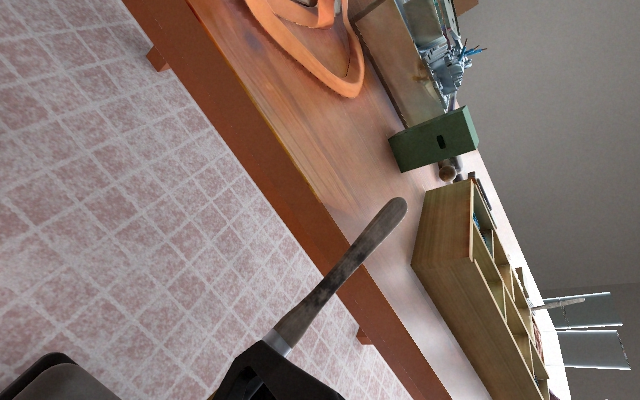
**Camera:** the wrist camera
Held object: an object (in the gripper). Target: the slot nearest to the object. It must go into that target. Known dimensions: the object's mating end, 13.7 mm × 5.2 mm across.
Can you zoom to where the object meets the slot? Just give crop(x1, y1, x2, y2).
crop(320, 100, 510, 290)
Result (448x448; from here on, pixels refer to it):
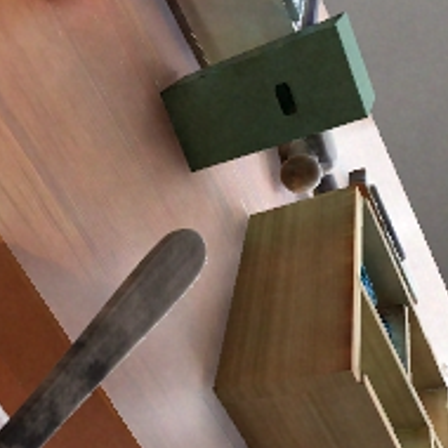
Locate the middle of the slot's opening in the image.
[285, 99]
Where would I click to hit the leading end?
[197, 238]
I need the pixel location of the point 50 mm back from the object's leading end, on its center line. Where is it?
[79, 371]
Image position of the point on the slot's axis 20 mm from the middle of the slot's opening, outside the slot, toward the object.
[277, 109]
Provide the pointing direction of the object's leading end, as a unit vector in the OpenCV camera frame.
[0.66, -0.60, 0.46]
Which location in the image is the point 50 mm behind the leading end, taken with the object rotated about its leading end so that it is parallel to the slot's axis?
[130, 331]
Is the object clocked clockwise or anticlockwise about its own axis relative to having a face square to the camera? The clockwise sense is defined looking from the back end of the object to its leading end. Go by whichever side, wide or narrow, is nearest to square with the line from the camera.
Clockwise
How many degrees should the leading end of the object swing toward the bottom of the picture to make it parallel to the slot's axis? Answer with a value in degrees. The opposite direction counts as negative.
+20
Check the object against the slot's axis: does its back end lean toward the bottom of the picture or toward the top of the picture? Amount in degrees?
Down, 20 deg
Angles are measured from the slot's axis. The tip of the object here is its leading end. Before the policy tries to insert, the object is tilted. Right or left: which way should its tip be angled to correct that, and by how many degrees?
Left, 14 degrees
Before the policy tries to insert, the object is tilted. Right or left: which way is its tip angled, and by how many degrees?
Right, 14 degrees
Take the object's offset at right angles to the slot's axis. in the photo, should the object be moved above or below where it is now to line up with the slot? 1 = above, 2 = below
2
